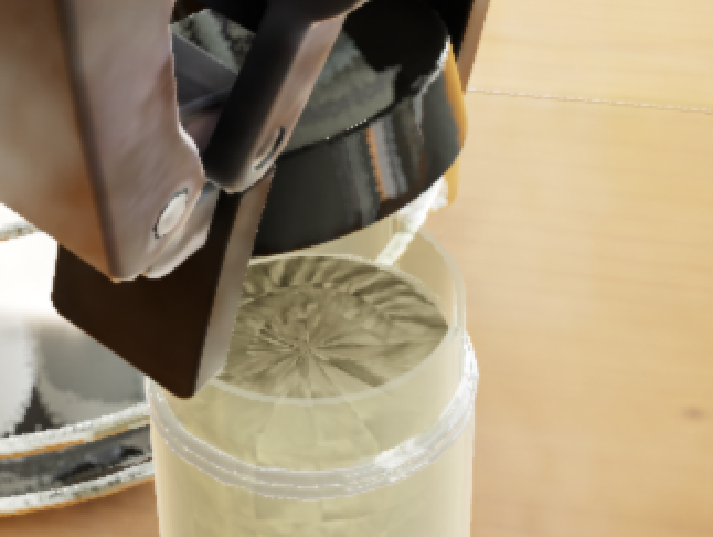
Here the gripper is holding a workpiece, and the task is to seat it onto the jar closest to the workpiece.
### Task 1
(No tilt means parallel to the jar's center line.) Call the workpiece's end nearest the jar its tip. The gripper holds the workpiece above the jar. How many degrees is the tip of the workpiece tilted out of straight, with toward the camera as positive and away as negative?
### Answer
+9°
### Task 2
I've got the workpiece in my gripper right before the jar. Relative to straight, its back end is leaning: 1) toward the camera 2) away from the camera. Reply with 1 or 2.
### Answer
2
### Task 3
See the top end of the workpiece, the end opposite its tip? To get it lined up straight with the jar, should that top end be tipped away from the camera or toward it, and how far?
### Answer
Toward the camera, 9 degrees.
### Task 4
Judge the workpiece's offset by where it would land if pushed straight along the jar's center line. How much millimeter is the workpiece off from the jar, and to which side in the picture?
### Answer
2.2 mm to the left
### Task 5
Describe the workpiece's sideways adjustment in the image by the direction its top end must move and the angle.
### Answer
Right, 12°
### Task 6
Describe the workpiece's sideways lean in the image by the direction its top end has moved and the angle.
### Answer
Left, 12°
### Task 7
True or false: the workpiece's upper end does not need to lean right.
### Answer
false
